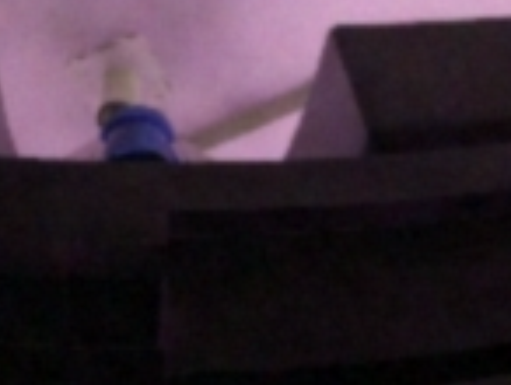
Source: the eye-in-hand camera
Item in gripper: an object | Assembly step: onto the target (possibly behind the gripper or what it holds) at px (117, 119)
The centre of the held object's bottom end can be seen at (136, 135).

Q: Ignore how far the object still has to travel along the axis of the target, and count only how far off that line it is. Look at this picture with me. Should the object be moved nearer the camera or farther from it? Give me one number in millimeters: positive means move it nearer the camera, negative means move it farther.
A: +1.6 mm
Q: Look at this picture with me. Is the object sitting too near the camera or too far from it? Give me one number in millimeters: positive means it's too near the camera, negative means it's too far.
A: -1.6 mm
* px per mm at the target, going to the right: 5.1
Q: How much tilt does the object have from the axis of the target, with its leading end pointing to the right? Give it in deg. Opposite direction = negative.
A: -0.6
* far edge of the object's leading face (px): (135, 165)
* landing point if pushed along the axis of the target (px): (137, 127)
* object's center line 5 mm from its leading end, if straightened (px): (136, 149)
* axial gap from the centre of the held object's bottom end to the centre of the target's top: 3.0 mm
